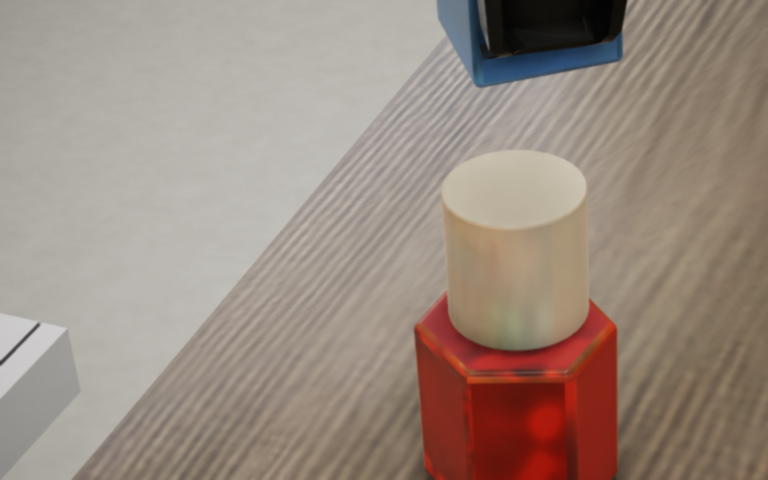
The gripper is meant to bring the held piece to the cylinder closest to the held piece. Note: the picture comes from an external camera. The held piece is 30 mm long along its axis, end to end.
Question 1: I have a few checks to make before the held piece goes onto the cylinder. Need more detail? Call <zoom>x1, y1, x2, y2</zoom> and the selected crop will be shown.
<zoom>310, 0, 700, 390</zoom>
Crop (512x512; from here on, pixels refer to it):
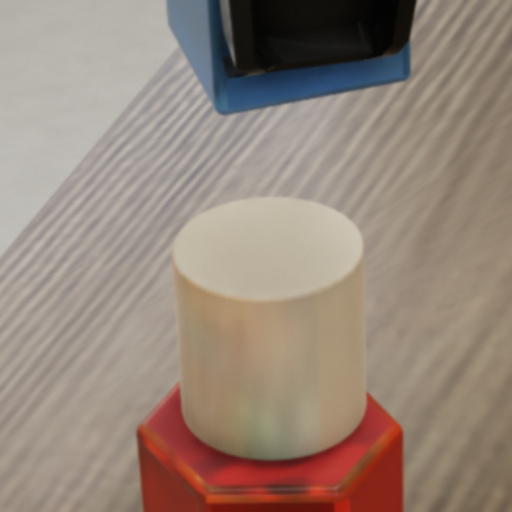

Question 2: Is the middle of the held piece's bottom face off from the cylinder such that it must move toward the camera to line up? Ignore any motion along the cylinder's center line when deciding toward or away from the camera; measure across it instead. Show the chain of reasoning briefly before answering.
Bottom at (287, 53), cylinder at (267, 244)
Gap along the axis ≈ 30.5 mm
Pushed straight on, it lands at (293, 233)
Its miss has a component of 10.3 px away from the camera
Scale that way ≈ 3.56 px/mm
Offset = 10.3 / 3.56 = 2.9 mm
So: yes

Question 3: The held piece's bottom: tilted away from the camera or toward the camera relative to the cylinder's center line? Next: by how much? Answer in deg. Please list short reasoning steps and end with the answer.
If it were straight, the held piece would be seen about 62° from end-on
It's seen about 61° from end-on
Its top leans 62 - 61 = 1° toward the camera, so its bottom points away from the camera
So: 1° away

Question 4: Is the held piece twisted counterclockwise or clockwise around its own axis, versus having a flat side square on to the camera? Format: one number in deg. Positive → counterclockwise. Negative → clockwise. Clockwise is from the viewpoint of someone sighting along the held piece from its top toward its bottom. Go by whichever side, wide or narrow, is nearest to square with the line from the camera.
15
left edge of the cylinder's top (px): (170, 248)
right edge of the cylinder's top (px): (365, 241)
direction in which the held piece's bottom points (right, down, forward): [0.09, 0.82, 0.56]
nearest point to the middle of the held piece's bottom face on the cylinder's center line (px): (259, 64)
